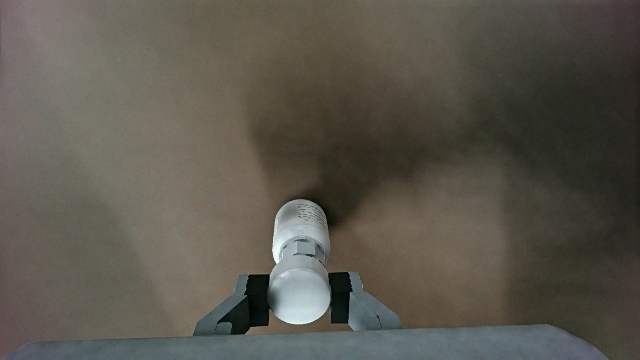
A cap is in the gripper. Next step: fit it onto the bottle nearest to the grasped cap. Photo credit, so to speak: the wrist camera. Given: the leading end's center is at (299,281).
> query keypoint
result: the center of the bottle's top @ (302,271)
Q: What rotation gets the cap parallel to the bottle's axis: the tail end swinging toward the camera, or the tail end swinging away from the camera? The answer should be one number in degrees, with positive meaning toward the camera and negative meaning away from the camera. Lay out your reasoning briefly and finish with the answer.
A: If it were straight, the cap would be seen about 39° from end-on
It's seen about 32° from end-on
Its tail end leans 39 - 32 = 7° toward the camera, so its leading end points away from the camera
Answer: -7
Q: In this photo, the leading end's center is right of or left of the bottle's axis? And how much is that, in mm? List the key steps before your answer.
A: Leading end at (299,281), bottle at (302,271)
Gap along the axis ≈ 10.3 mm
Pushed straight on, it lands at (299,268)
Its miss has a component of 3.3 px left
Scale that way ≈ 1.92 px/mm
Offset = 3.3 / 1.92 = 1.7 mm
Answer: 1.7 mm left
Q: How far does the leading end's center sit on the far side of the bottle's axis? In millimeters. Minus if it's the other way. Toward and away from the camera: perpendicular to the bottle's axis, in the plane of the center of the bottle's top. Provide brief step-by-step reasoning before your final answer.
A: Leading end at (299,281), bottle at (302,271)
Gap along the axis ≈ 10.3 mm
Pushed straight on, it lands at (299,268)
Its miss has a component of 3.2 px toward the camera
Scale that way ≈ 1.57 px/mm
Offset = 3.2 / 1.57 = 2.0 mm
Answer: -2.0
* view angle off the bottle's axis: 38°
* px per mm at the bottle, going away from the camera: 1.6
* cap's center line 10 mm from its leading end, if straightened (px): (299,295)
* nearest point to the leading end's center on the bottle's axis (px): (302,284)
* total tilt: 7°
